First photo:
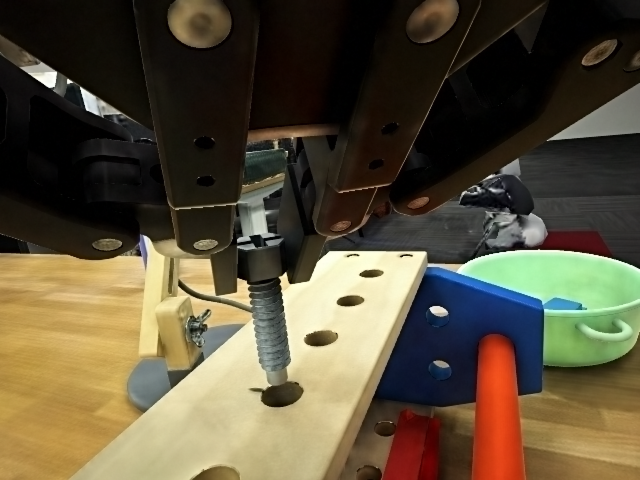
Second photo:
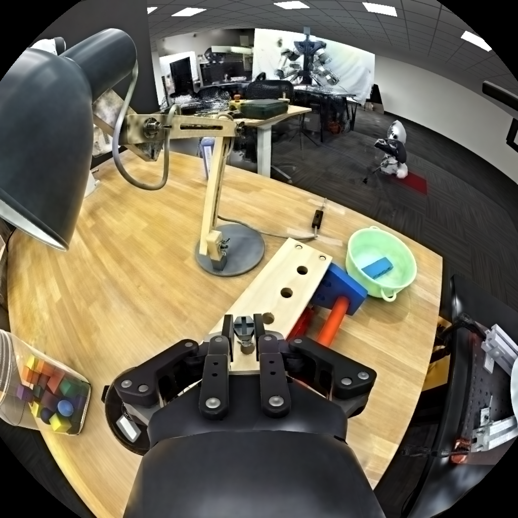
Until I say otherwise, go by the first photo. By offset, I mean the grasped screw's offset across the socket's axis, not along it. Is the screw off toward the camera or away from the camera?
away from the camera

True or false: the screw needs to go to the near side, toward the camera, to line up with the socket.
True

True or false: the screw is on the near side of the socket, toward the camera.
False

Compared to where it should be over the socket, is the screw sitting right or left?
left

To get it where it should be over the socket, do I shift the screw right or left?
right
